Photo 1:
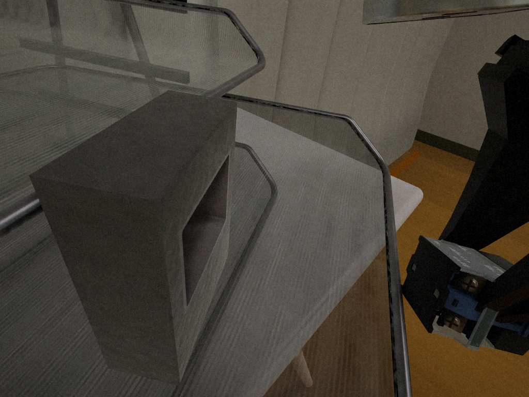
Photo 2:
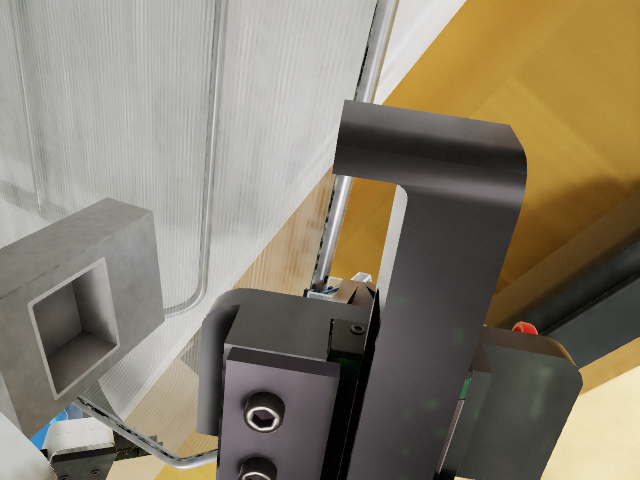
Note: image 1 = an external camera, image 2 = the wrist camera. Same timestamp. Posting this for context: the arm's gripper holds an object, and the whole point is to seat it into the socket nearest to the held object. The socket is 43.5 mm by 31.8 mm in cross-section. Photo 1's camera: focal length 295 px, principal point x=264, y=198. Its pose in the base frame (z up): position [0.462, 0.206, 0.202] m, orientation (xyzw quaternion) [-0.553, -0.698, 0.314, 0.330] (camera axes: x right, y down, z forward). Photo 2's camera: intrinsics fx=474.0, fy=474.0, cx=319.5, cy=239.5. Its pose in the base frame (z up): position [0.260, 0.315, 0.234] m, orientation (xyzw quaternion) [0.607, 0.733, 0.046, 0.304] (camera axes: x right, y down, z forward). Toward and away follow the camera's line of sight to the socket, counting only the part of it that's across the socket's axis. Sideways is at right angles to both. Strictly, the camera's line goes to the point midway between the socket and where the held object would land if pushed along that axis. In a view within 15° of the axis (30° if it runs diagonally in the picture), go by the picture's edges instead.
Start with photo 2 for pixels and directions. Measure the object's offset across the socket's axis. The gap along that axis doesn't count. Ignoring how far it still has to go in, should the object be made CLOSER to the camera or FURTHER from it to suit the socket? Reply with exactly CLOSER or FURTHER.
CLOSER
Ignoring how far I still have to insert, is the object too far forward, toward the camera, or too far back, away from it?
It's too far back.
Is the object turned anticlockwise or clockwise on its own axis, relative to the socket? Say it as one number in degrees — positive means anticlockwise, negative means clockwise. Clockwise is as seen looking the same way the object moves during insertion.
-21
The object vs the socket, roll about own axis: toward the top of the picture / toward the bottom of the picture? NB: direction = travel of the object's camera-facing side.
up
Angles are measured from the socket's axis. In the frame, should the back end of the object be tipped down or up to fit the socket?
down
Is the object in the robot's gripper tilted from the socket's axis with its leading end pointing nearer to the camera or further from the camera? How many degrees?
3° nearer
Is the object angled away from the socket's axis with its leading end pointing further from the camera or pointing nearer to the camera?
nearer
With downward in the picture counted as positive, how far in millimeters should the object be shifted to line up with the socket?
+30 mm
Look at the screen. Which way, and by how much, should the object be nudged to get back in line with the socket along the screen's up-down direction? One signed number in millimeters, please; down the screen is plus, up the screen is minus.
+30 mm
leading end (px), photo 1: x=423, y=279
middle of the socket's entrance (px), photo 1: x=209, y=224
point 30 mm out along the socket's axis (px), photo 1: x=297, y=242
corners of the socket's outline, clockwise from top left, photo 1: x=229, y=153, x=225, y=220, x=186, y=307, x=181, y=231
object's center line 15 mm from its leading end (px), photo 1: x=459, y=288
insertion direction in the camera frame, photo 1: [-0.98, -0.19, 0.07]
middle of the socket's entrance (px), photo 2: x=80, y=327
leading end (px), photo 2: x=308, y=323
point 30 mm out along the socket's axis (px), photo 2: x=141, y=353
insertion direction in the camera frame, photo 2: [-0.92, -0.26, 0.30]
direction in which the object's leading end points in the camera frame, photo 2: [-0.94, -0.22, 0.24]
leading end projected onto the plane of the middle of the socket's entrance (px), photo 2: x=118, y=258
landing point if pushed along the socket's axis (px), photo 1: x=223, y=237
